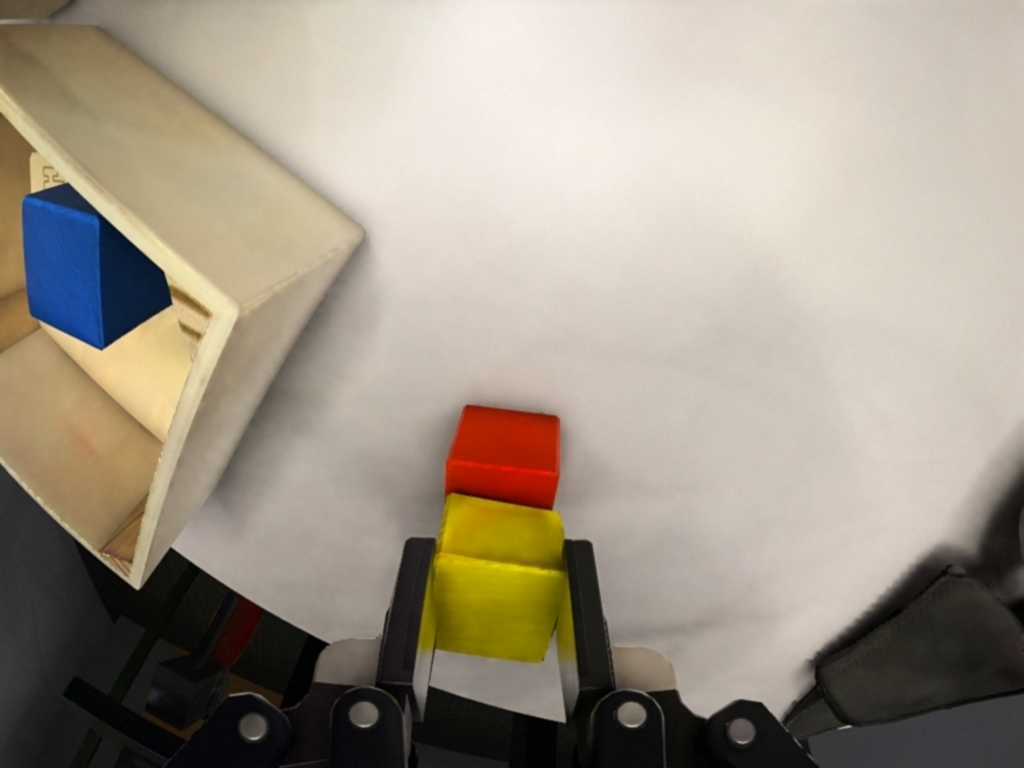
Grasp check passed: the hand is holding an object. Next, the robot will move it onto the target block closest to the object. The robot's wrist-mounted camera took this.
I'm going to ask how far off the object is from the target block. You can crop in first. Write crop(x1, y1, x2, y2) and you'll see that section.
crop(360, 370, 670, 680)
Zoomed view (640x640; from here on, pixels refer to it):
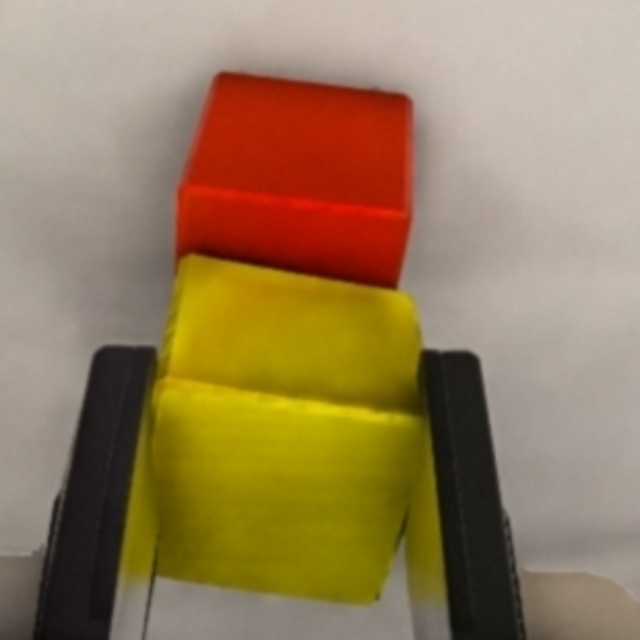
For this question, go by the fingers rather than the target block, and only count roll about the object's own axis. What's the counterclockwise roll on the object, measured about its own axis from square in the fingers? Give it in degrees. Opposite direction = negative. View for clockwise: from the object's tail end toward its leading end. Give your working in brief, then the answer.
Across its leading end, its midline runs from [164, 346] to [388, 383]
Square in the fingers, that would run from [163, 361] to [392, 368]
So it's rolled about 10° clockwise
So: -10
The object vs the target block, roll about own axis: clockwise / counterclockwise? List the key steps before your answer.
Across its leading end, its midline runs from [164, 346] to [388, 383]
Matched to the target block, that would run from [163, 356] to [391, 374]
So it's rolled about 6° clockwise
So: Clockwise
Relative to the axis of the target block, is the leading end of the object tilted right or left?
Left
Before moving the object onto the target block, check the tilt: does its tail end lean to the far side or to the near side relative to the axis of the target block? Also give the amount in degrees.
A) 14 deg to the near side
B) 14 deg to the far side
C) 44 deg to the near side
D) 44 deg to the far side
A
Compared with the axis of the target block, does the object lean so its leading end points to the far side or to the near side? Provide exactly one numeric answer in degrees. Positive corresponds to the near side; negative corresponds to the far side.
-14
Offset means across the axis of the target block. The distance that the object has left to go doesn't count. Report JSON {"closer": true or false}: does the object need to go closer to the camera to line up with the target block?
{"closer": true}
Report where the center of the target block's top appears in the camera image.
[284, 288]
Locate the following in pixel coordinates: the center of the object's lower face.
[277, 366]
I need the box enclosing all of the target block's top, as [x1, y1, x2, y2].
[171, 185, 414, 374]
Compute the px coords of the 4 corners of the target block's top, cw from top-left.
[173, 185], [414, 216], [381, 374], [171, 347]
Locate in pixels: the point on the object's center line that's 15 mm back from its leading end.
[276, 436]
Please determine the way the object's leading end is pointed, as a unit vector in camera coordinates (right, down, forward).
[-0.02, -0.28, 0.96]
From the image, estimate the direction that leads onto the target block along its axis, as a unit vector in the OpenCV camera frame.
[0.08, -0.48, 0.87]
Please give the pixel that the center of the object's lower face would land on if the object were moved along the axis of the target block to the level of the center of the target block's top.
[282, 336]
